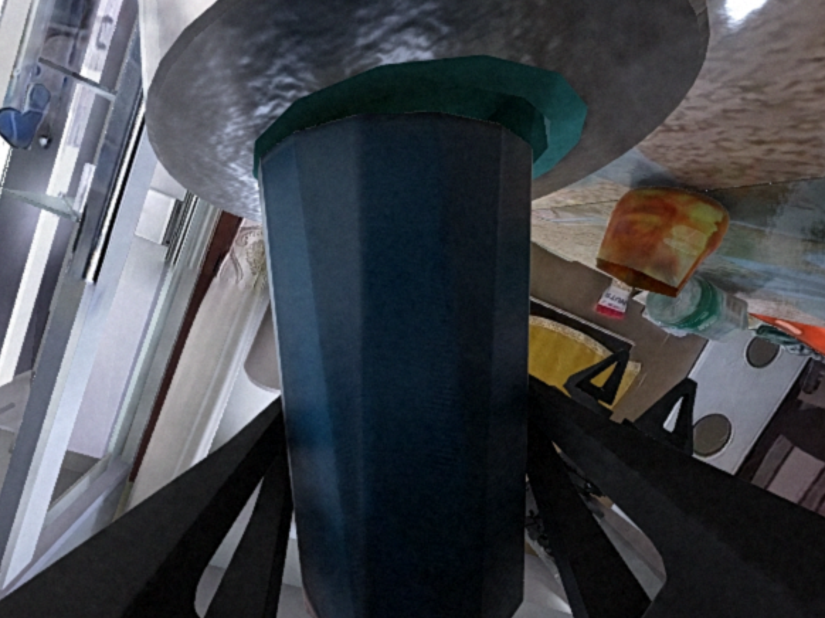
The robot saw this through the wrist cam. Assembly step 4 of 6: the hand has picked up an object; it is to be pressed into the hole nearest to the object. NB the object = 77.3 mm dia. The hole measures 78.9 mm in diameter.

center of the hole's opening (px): (414, 172)
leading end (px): (394, 180)
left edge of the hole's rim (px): (291, 190)
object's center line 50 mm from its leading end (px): (401, 346)
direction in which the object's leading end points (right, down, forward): [-0.04, -1.00, 0.03]
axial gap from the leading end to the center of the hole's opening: 3.8 mm
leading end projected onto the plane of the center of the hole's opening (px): (393, 168)
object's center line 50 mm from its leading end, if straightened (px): (413, 346)
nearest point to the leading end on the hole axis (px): (415, 184)
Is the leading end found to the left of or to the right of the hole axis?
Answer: left
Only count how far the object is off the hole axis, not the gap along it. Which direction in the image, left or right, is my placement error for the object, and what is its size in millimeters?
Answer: Left, 6.3 mm
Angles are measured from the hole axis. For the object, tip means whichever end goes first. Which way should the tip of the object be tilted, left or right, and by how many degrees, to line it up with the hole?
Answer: Left, 4 degrees
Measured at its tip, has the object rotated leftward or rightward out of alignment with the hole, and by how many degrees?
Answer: Rightward, 4°
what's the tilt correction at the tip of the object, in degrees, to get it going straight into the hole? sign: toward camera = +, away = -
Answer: -3°
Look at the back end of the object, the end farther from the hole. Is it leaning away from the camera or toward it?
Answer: Away
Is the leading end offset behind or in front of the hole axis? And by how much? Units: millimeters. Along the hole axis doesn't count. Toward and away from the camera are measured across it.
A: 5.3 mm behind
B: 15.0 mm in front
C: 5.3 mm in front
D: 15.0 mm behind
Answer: C
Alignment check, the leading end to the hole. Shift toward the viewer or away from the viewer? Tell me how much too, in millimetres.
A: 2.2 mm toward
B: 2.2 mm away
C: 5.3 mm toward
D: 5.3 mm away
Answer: D
